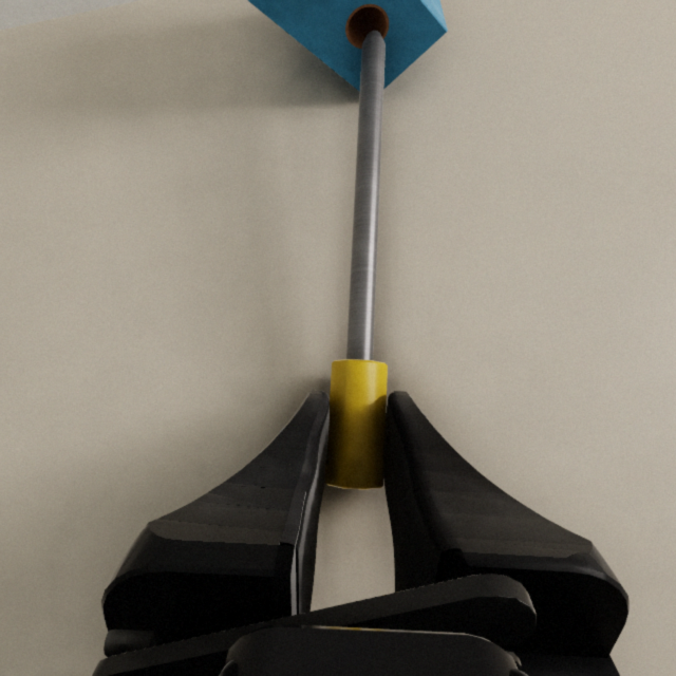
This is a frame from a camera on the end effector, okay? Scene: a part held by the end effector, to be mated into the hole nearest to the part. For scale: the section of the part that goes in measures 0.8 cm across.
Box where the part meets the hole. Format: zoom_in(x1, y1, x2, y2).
zoom_in(290, 0, 460, 170)
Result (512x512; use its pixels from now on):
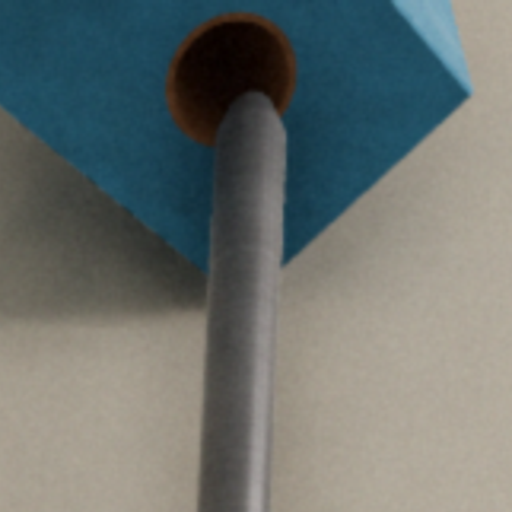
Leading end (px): (252, 109)
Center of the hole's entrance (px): (231, 83)
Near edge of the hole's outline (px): (220, 23)
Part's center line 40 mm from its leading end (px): (237, 421)
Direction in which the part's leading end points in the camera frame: [0.05, -0.98, 0.19]
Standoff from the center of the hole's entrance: 4.4 mm
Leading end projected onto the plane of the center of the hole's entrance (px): (247, 82)
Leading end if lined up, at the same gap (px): (235, 110)
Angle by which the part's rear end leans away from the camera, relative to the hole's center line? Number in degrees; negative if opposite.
6
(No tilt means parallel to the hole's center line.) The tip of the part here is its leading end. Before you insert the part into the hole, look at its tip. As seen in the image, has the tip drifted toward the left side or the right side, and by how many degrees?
The right side, 10 degrees
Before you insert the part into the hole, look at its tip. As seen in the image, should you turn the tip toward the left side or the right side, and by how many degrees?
The left side, 10 degrees
